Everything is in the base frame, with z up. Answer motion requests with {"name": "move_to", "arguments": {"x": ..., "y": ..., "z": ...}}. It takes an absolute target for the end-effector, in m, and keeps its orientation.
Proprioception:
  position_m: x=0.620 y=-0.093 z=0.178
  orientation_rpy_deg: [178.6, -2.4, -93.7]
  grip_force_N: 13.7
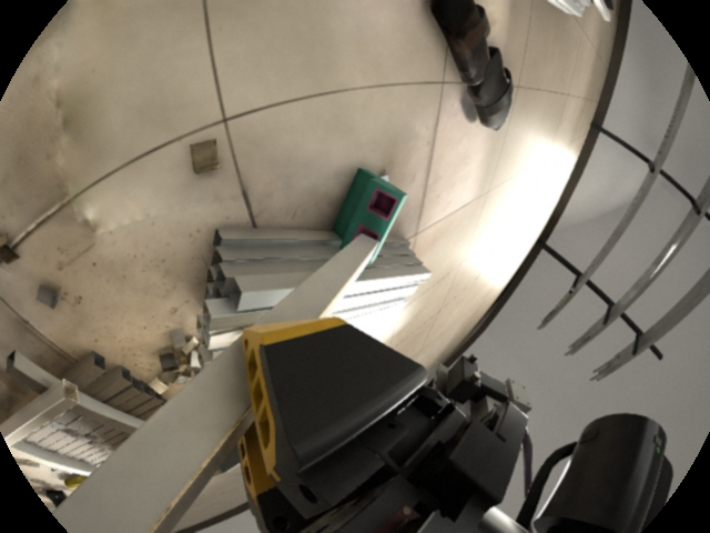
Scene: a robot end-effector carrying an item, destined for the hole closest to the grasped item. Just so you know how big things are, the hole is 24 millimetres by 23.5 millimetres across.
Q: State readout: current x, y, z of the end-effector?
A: x=0.620 y=-0.093 z=0.178
